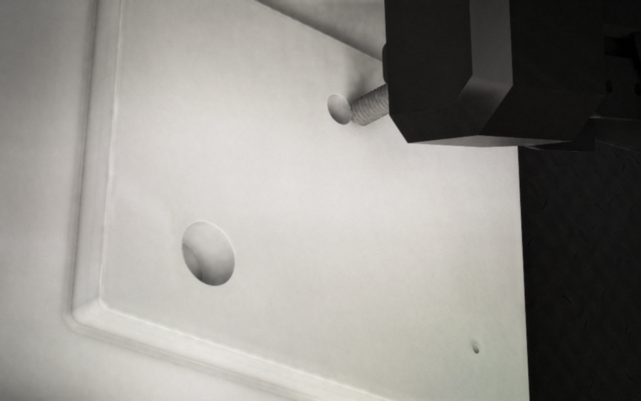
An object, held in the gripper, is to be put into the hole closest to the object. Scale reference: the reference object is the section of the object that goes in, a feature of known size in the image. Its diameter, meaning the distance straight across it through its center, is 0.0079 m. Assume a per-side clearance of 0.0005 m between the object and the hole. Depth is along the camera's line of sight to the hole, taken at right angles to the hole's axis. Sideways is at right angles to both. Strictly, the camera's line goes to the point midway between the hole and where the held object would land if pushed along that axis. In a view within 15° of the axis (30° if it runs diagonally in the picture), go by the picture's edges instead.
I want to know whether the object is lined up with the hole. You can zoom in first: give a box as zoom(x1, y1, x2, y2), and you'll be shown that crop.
zoom(310, 70, 410, 170)
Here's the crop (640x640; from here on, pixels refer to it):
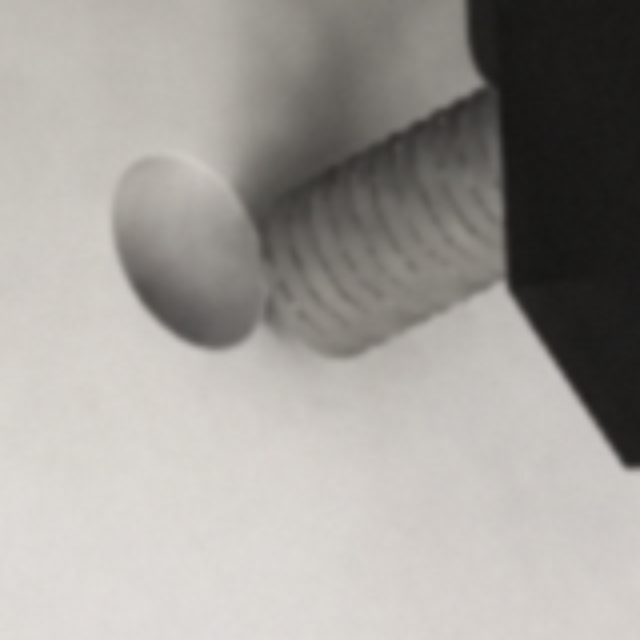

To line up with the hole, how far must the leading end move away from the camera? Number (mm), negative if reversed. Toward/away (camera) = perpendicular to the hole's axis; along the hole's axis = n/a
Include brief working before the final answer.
Leading end at [318, 275], hole at [191, 250]
Gap along the axis ≈ 2.4 mm
Pushed straight in, it lands at [281, 295]
Its miss has a component of 57.1 px away from the camera
Scale that way ≈ 14.61 px/mm
Offset = 57.1 / 14.61 = 3.9 mm
Final answer: -3.9
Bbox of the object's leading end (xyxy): [253, 192, 381, 358]
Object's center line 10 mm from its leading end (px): [480, 191]
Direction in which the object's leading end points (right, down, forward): [-0.70, 0.33, 0.64]
